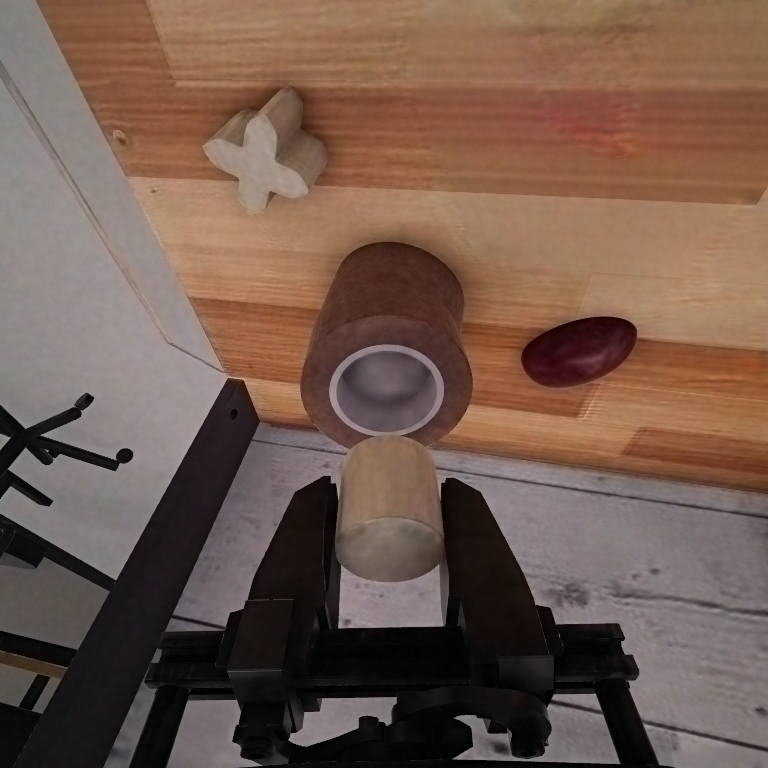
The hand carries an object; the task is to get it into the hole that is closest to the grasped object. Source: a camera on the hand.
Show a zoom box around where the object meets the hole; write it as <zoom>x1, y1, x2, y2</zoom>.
<zoom>250, 320, 560, 630</zoom>
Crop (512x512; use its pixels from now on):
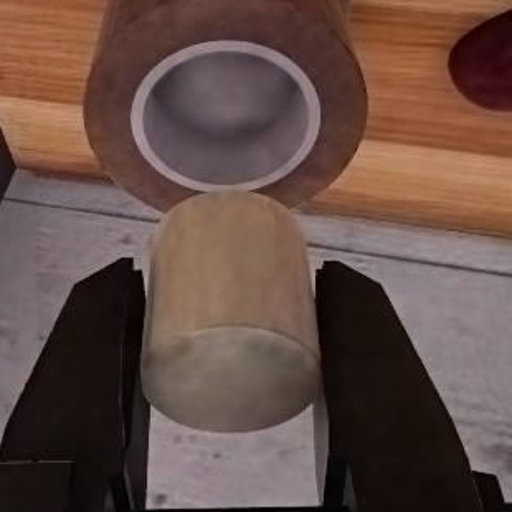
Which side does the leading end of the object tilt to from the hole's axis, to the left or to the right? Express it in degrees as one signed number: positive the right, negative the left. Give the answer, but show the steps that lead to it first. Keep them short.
Leading end at (228, 244)
20 mm back along its center line: (230, 332)
If it were straight, that would be at (232, 332)
The difference has a component of 1.6 px to the left
At about 6.01 px/mm, that's 1.6 / 6.01 = 0.3 mm
Its tail end leans asin(0.3 / 20) = 1° that way, so its leading end points to the right
Answer: 1
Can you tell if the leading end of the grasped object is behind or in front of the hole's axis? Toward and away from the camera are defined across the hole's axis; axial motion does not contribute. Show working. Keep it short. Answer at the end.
Leading end at (228, 244), hole at (225, 122)
Gap along the axis ≈ 23.9 mm
Pushed straight in, it lands at (225, 163)
Its miss has a component of 40.6 px away from the viewer
Scale that way ≈ 3.72 px/mm
Offset = 40.6 / 3.72 = 10.9 mm
Answer: Behind
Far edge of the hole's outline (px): (228, 185)
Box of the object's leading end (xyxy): [152, 187, 305, 295]
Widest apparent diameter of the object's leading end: 153 px
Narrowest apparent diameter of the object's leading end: 108 px
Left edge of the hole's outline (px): (142, 125)
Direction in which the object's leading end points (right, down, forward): [-0.01, -0.58, 0.82]
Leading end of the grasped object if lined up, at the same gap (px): (229, 201)
